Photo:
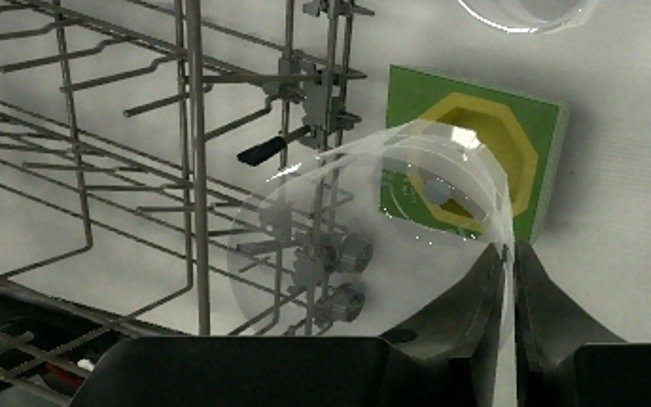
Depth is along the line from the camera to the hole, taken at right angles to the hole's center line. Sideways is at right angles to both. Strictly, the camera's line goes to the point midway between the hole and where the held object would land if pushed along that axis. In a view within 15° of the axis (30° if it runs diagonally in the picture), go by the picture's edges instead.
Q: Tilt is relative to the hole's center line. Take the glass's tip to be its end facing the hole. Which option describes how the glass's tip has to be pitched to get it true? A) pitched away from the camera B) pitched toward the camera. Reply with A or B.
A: B
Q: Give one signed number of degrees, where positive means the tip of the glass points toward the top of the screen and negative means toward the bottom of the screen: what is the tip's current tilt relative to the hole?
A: 11
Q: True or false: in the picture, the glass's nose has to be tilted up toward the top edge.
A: False
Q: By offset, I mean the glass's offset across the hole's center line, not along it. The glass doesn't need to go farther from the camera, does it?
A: Yes, it does.
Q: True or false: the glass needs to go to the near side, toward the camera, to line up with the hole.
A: False
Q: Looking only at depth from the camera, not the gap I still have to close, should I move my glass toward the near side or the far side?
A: Toward the far side.
